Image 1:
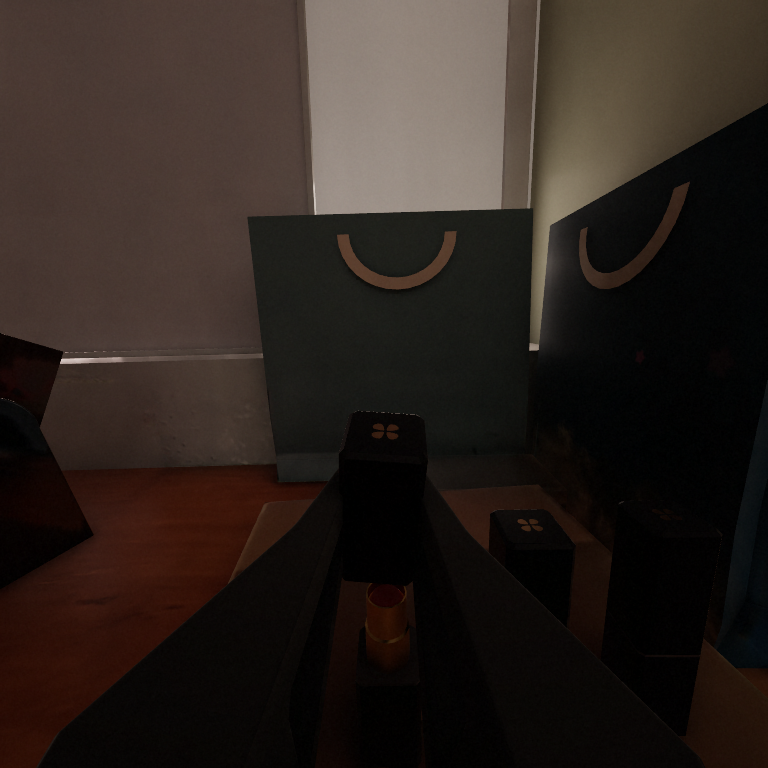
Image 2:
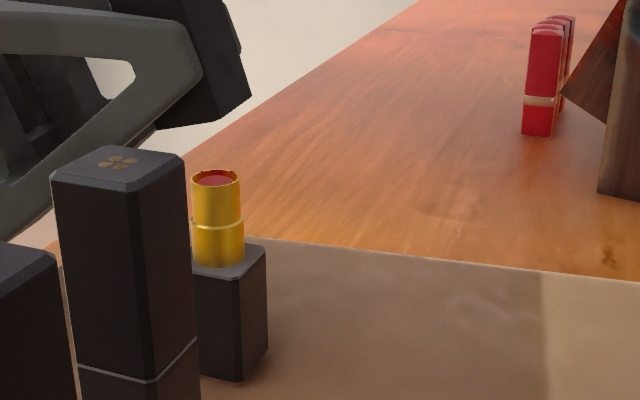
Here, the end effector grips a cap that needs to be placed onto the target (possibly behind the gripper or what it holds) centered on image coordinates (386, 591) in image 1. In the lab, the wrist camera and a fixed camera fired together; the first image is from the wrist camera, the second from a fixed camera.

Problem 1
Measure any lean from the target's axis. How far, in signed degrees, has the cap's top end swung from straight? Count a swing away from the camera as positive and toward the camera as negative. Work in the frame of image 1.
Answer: -15.1°
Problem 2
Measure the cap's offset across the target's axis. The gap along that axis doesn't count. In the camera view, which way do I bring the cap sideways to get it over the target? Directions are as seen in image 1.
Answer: To the right
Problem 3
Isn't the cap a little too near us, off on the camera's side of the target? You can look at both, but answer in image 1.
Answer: Yes
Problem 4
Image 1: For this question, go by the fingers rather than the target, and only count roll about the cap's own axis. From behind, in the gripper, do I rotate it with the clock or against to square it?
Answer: against
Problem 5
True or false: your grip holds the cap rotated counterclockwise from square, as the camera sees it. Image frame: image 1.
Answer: False
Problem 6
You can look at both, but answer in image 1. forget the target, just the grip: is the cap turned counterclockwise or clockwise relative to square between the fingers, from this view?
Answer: clockwise
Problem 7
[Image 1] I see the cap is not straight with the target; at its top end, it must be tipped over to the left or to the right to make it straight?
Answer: It must be tipped to the left.
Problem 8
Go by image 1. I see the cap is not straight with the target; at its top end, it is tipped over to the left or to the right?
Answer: It is tipped to the right.
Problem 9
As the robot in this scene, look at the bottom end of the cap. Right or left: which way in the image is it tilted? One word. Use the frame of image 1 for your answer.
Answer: left
